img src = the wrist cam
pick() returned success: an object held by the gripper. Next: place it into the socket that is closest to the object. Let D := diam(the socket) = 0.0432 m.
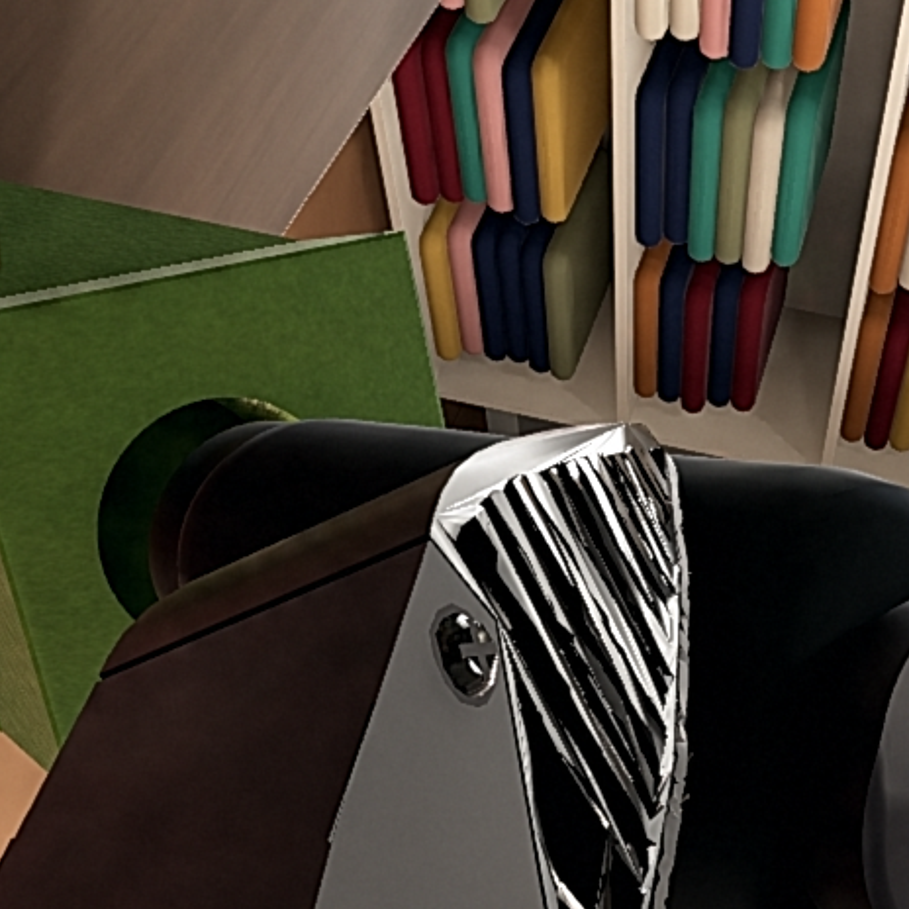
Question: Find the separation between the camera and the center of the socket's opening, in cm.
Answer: 24.6 cm
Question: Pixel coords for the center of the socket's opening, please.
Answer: (229, 526)
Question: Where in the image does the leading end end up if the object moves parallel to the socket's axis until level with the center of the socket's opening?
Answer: (210, 523)
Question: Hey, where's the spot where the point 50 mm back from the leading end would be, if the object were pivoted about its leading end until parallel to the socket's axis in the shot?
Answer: (423, 589)
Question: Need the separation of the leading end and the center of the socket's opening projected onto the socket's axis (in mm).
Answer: 22.4 mm
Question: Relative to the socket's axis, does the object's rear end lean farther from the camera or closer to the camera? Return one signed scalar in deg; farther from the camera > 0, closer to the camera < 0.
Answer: +3.3
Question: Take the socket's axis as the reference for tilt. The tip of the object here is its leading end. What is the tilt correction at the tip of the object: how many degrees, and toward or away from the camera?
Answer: 3.3° away from the camera
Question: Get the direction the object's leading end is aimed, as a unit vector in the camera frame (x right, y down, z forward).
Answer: [-0.65, -0.15, 0.75]
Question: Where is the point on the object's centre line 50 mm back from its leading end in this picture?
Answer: (439, 601)
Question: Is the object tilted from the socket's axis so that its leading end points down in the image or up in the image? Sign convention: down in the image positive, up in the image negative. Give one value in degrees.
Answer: -1.0
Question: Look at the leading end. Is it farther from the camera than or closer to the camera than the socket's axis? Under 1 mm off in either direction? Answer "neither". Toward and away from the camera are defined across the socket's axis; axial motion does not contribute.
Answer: closer
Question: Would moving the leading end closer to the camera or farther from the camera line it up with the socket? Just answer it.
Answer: farther
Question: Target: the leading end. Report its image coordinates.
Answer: (264, 540)
